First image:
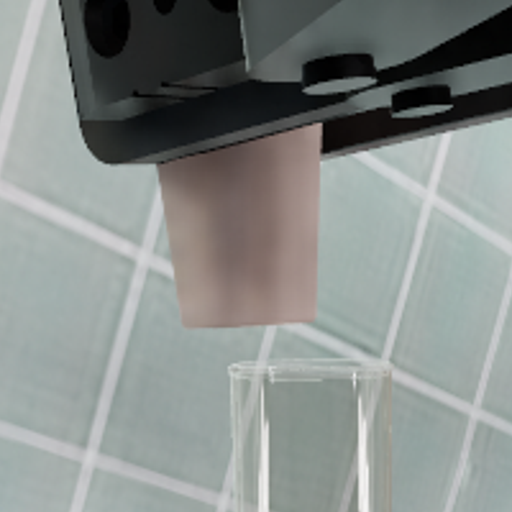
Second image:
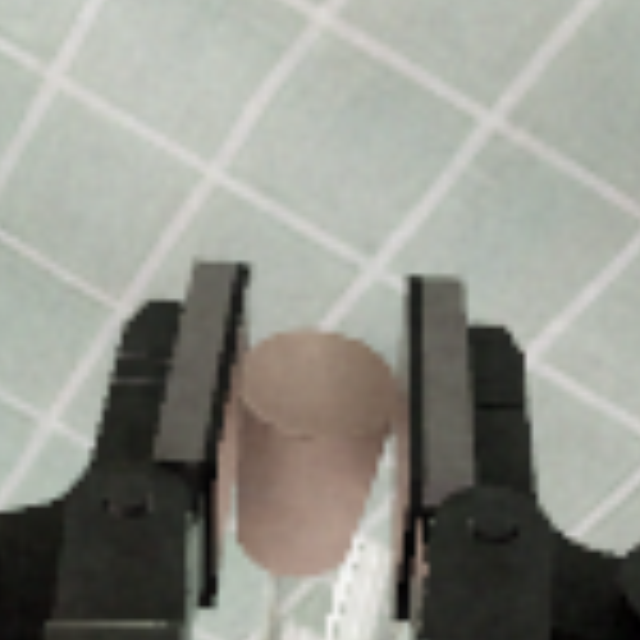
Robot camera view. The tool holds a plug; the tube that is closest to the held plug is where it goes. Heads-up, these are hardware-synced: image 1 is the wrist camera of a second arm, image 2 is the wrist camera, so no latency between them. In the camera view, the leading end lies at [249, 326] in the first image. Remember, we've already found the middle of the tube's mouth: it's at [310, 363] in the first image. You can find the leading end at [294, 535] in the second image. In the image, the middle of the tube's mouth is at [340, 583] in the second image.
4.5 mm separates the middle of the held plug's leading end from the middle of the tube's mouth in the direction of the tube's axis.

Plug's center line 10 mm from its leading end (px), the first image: [243, 235]
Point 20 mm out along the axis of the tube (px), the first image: [308, 184]
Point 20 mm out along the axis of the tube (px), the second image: [361, 484]
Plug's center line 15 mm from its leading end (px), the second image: [307, 455]
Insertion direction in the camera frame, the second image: [-0.15, 0.77, 0.62]
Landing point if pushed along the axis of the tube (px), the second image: [290, 556]
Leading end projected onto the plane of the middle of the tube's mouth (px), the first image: [250, 366]
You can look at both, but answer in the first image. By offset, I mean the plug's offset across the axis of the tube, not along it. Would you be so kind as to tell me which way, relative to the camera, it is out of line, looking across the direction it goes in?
Toward the camera
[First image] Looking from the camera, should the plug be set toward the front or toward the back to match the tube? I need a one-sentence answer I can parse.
It should be set toward the back.
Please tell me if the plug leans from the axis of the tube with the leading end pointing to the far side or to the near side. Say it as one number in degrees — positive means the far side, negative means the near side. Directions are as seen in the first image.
-2
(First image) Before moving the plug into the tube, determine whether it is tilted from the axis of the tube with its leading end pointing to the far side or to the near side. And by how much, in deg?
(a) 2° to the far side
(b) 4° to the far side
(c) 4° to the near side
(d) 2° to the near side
d
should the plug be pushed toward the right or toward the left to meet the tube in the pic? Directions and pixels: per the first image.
toward the right
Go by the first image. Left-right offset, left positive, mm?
7 mm
